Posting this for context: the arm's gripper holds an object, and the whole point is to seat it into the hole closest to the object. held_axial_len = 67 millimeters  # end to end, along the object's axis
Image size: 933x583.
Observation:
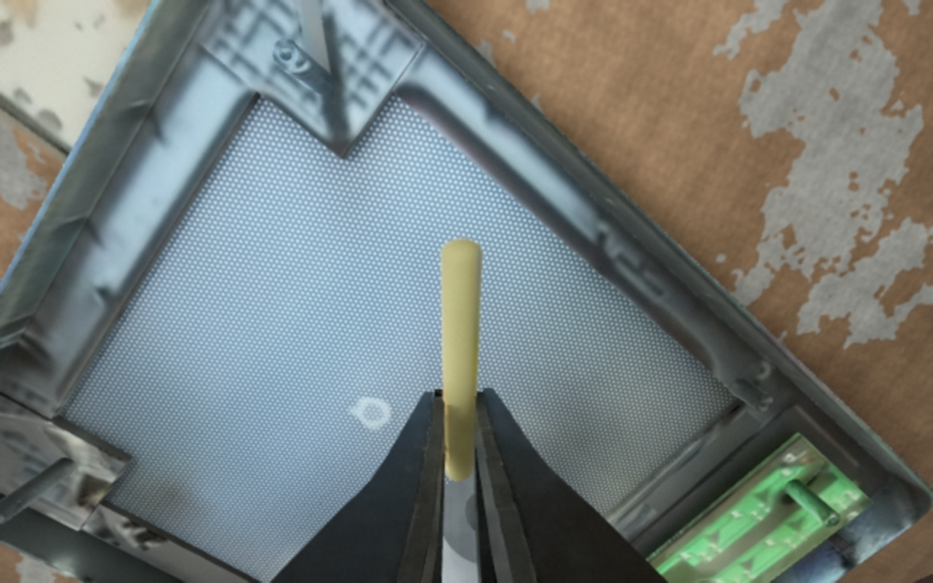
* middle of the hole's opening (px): [485, 511]
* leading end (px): [458, 472]
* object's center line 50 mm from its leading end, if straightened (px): [461, 320]
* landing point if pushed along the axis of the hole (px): [457, 513]
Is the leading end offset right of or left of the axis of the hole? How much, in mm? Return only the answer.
left, 8.3 mm
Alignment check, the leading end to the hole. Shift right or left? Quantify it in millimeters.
right, 8.3 mm
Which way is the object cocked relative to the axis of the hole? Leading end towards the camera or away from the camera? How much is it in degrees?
towards, 1°
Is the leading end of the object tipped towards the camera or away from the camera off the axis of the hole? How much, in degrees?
towards, 1°
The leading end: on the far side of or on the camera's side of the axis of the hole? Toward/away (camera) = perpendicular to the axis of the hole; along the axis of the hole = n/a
camera's side
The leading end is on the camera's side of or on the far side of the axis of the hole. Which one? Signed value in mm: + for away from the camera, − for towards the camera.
-1.3
